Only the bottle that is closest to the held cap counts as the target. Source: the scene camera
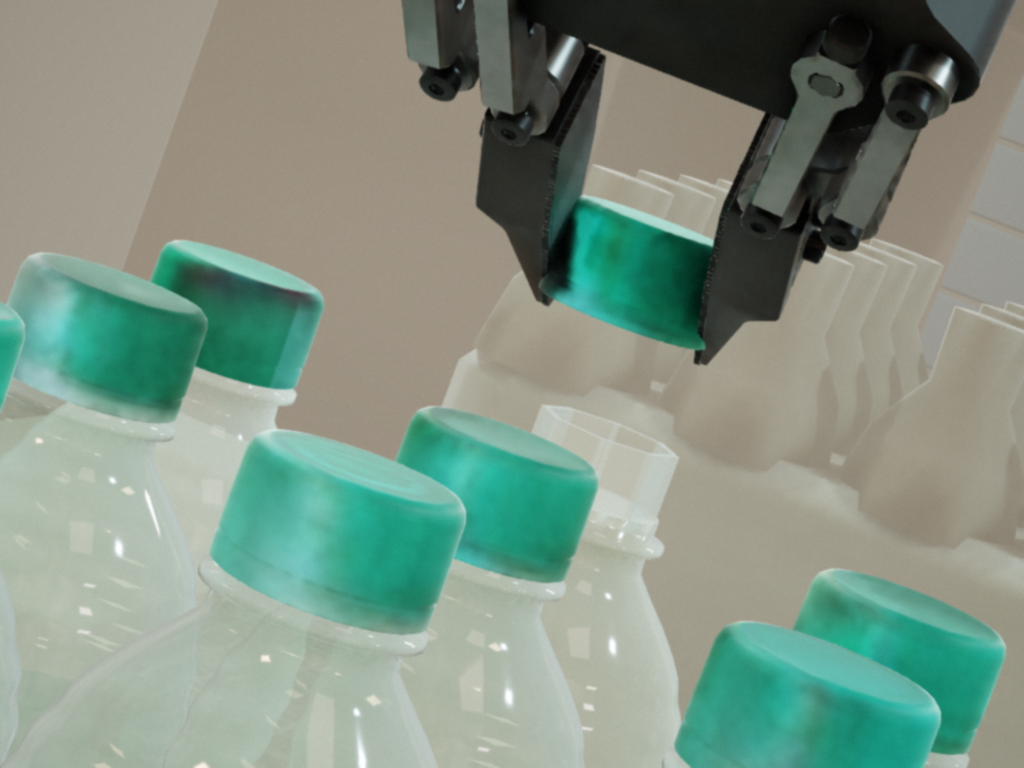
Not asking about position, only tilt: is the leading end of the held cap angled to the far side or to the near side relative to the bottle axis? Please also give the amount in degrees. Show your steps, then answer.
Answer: Leading end at (621,319)
10 mm back along its center line: (641,264)
If it were straight, that would be at (642,264)
The difference has a component of 0.0 px to the far side
At about 0.52 px/mm, that's 0.0 / 0.52 = 0.0 mm
Its top leans asin(0.0 / 10) = 0° that way
Answer: 0°

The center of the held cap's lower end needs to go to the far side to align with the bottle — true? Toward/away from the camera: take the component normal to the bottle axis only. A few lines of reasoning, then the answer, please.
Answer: Leading end at (621,319), bottle at (610,430)
Gap along the axis ≈ 19.1 mm
Pushed straight on, it lands at (582,422)
Its miss has a component of 1.9 px to the near side
Scale that way ≈ 0.81 px/mm
Offset = 1.9 / 0.81 = 2.3 mm
Answer: Yes

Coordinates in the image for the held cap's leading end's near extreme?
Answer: (617,327)

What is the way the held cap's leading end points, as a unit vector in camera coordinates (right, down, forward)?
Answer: [-0.34, 0.93, 0.13]

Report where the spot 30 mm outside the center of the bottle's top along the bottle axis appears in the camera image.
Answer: (671,269)
